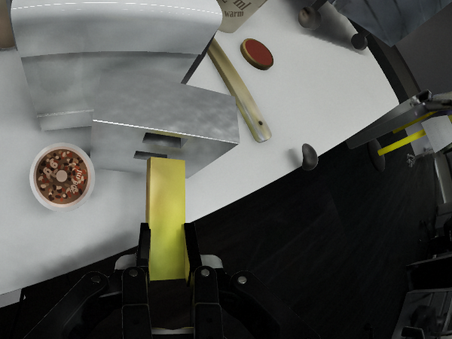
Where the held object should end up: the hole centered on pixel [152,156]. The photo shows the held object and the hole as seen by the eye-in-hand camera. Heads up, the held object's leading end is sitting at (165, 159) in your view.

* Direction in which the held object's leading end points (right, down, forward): [0.00, -0.97, 0.24]
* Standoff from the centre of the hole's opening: 5 mm
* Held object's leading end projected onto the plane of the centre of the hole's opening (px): (165, 153)
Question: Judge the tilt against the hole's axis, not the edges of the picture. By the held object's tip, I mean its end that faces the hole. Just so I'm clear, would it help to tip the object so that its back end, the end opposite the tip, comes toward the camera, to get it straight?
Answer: Yes
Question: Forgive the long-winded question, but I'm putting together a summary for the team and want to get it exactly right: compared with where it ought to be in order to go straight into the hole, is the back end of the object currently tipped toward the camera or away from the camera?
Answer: Away
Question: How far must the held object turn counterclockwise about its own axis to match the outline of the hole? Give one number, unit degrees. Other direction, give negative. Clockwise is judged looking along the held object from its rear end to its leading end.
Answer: 1.6
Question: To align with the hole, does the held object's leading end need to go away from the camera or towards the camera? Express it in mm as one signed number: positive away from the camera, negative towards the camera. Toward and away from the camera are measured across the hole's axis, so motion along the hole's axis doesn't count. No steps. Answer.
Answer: 9
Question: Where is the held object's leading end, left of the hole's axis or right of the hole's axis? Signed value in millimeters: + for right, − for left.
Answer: 10
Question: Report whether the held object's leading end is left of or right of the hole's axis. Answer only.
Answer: Right
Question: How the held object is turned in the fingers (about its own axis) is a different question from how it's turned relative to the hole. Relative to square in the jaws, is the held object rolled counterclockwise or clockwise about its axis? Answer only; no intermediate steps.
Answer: Clockwise
